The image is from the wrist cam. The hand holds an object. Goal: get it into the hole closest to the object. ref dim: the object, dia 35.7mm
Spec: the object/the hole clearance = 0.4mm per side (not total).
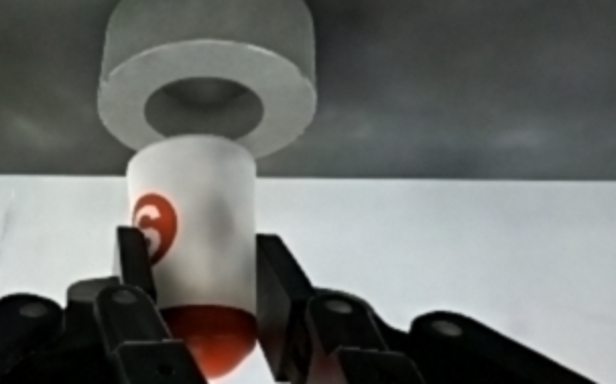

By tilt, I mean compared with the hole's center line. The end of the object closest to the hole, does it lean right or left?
It leans left.
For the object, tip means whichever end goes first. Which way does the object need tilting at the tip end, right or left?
Right
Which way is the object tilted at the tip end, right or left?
Left
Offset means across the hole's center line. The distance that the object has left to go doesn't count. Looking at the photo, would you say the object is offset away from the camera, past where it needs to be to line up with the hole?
No
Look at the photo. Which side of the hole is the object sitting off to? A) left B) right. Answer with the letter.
A
